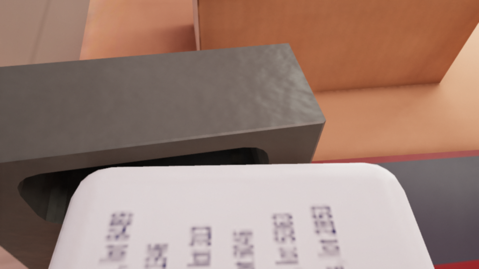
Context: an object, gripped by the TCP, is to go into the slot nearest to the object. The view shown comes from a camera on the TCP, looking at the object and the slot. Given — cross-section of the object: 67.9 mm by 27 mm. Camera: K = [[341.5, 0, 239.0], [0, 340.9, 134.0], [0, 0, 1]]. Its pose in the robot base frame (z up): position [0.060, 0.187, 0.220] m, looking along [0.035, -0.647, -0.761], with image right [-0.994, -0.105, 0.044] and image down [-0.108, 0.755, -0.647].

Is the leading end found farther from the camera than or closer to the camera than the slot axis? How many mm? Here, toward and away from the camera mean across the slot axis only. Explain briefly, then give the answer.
Leading end at (238,184), slot at (154,187)
Gap along the axis ≈ 15.1 mm
Pushed straight in, it lands at (227,135)
Its miss has a component of 42.0 px closer to the camera
Scale that way ≈ 2.1 px/mm
Offset = 42.0 / 2.1 = 20.0 mm
Answer: Closer, 20.0 mm
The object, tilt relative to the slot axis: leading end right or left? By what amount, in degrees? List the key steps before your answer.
Leading end at (238,184)
10 mm back along its center line: (239,224)
If it were straight, that would be at (247,223)
The difference has a component of 7.6 px left
At about 4.6 px/mm, that's 7.6 / 4.6 = 1.7 mm
Its tail end leans asin(1.7 / 10) = 10° that way, so its leading end points right
Answer: Right, 10 deg
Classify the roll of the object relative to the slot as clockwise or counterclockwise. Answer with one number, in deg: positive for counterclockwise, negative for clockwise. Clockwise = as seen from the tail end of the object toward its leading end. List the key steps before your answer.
Across its leading end, its midline runs from (107,186) to (367,181)
Matched to the slot, that would run from (106,184) to (365,183)
So it's rolled about 2° counterclockwise
Answer: 2
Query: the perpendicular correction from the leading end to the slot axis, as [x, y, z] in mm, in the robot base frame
[20.6, 6.4, -20.1]
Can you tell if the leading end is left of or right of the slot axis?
Right
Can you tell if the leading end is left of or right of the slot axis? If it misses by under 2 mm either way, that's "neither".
Right
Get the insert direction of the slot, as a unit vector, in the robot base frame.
[0.30, -0.96, 0.00]
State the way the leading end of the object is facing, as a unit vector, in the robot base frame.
[0.13, -0.99, 0.01]
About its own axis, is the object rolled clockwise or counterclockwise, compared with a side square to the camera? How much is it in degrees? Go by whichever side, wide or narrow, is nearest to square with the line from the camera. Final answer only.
Clockwise, 1 deg
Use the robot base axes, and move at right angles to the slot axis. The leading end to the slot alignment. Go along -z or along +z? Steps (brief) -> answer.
Move right ≈ -21.6 mm, along [-0.96, -0.30, 0.00]
Move farther from the camera ≈ 20.0 mm, along [0.00, 0.00, -1.00]
z: -21.6 × 0.0 + 20.0 × -1.0 = -20.0 mm
Answer: -z
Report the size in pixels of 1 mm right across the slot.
3.5
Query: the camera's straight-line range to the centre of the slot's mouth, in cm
10.6 cm
